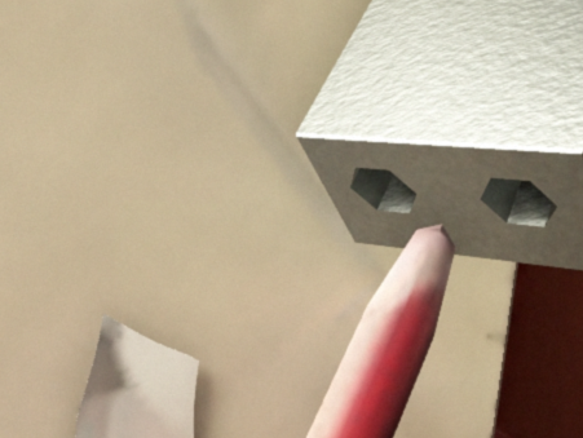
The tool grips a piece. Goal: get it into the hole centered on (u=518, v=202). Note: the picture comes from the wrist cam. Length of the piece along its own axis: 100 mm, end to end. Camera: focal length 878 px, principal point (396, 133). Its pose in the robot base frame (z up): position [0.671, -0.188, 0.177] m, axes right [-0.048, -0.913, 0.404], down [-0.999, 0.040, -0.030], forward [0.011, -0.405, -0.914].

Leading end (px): (442, 223)
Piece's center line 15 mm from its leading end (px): (397, 328)
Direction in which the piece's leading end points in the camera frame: [0.38, -0.75, 0.54]
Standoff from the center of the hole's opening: 11 mm
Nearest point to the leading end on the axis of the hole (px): (496, 266)
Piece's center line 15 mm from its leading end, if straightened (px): (401, 326)
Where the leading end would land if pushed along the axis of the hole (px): (467, 161)

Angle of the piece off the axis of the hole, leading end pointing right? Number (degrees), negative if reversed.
1

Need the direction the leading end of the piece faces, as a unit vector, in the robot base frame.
[0.74, -0.59, -0.32]

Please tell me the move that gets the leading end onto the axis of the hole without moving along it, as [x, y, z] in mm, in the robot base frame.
[-6.0, -7.4, 0.1]

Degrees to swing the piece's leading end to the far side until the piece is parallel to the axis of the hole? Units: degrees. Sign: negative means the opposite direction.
3

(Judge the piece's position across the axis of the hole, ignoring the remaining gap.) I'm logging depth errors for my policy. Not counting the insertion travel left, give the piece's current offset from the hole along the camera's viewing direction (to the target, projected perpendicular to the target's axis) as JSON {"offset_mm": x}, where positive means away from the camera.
{"offset_mm": -5}

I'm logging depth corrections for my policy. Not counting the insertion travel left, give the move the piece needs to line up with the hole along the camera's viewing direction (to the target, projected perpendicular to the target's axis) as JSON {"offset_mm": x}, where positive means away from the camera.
{"offset_mm": 5}
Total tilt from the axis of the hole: 4°
